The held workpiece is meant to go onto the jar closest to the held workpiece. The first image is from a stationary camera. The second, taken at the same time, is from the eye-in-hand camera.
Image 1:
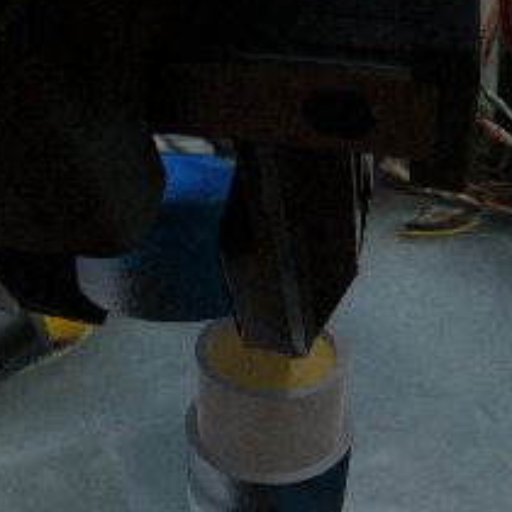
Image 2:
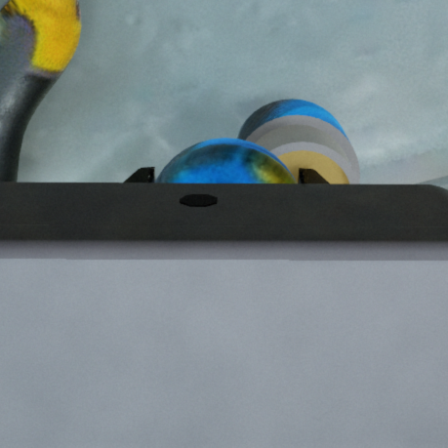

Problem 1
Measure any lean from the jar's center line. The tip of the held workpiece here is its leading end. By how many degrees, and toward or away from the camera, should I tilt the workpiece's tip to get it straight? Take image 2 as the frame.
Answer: 9 degrees, toward the camera.

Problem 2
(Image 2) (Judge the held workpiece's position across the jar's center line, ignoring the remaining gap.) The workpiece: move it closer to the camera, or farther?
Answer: Farther

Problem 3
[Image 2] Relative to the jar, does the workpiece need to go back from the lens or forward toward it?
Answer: Back from the lens, 2 mm.

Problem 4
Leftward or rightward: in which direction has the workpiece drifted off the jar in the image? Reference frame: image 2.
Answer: Leftward

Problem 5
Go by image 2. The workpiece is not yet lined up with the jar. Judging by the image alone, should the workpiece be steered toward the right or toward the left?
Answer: Toward the right

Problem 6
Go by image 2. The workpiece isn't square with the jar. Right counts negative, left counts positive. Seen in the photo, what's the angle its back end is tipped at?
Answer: -2°

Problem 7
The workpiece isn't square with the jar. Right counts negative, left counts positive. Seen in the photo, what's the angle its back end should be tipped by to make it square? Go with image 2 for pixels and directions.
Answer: 2°

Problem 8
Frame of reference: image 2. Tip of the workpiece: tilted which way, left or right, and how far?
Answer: 2° to the left
